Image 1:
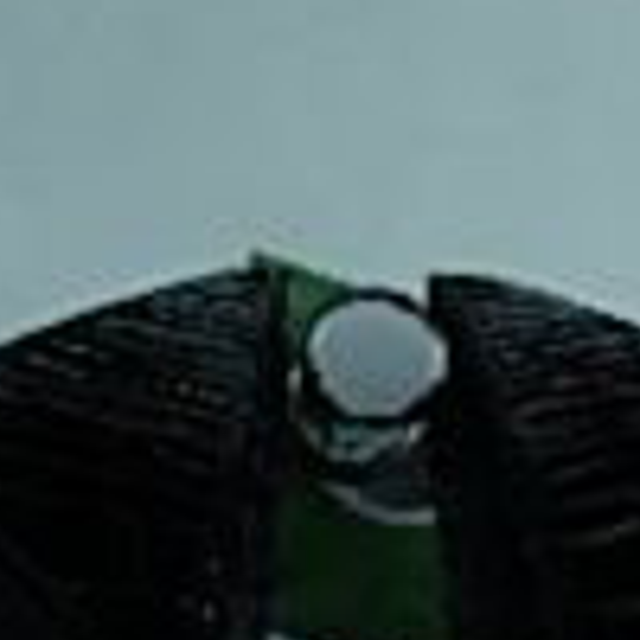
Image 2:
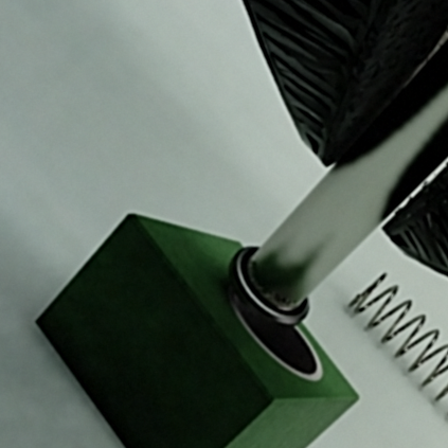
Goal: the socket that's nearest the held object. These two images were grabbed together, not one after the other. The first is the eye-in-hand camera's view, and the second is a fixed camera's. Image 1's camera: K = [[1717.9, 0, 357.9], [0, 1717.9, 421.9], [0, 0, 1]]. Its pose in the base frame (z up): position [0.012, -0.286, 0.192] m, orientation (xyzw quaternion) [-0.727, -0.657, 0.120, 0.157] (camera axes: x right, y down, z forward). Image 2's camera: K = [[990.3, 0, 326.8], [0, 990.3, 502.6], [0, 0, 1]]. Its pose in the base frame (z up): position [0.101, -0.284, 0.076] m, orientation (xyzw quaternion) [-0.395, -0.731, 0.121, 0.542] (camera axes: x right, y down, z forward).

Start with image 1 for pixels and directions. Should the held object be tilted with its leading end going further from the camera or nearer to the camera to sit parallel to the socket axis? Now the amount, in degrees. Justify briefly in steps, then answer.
Leading end at (350, 412)
50 mm back along its center line: (370, 369)
If it were straight, that would be at (369, 156)
The difference has a component of 193.4 px nearer to the camera
At about 11.73 px/mm, that's 193.4 / 11.73 = 16.5 mm
Its rear end leans asin(16.5 / 50) = 19° that way, so its leading end points further from the camera
Final answer: 19 deg nearer
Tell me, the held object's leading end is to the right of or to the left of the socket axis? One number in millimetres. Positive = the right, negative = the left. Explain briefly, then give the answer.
Leading end at (350, 412), socket at (405, 429)
Gap along the axis ≈ 3.5 mm
Pushed straight in, it lands at (349, 425)
Its miss has a component of 55.6 px to the left
Scale that way ≈ 9.49 px/mm
Offset = 55.6 / 9.49 = 5.9 mm
Final answer: -5.9
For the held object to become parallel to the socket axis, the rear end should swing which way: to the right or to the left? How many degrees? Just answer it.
2 deg left
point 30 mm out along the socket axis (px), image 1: (424, 300)
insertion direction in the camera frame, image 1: [-0.03, 0.39, 0.92]
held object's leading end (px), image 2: (266, 290)
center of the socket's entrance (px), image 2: (276, 331)
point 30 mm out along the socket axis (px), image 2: (409, 200)
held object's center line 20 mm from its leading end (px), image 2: (341, 211)
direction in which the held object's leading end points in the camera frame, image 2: [-0.60, 0.45, 0.66]
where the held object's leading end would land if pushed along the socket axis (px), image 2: (252, 305)
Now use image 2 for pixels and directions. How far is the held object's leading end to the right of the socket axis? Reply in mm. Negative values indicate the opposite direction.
-5.8
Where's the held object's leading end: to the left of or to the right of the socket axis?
left
